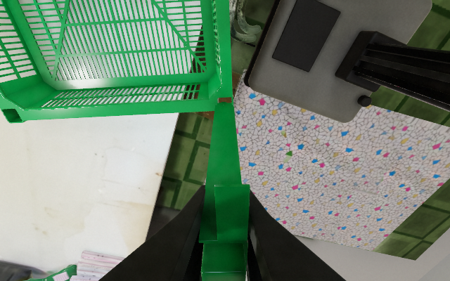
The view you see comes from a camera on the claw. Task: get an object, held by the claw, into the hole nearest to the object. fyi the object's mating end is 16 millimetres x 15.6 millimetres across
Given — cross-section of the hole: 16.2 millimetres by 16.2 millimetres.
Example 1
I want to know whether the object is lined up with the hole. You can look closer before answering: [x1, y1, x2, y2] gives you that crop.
[180, 70, 280, 170]
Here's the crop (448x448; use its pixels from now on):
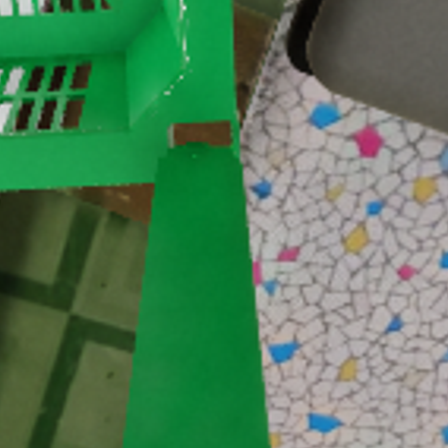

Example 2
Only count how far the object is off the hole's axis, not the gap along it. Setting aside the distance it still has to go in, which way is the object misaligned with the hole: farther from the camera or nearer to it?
Farther

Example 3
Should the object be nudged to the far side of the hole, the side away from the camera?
No

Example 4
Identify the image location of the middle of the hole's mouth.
[202, 153]

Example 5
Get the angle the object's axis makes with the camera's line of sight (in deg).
21°

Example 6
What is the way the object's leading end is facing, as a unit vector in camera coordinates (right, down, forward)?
[0.00, -0.49, 0.87]

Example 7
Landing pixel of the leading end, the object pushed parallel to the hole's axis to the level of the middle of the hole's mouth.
[201, 163]
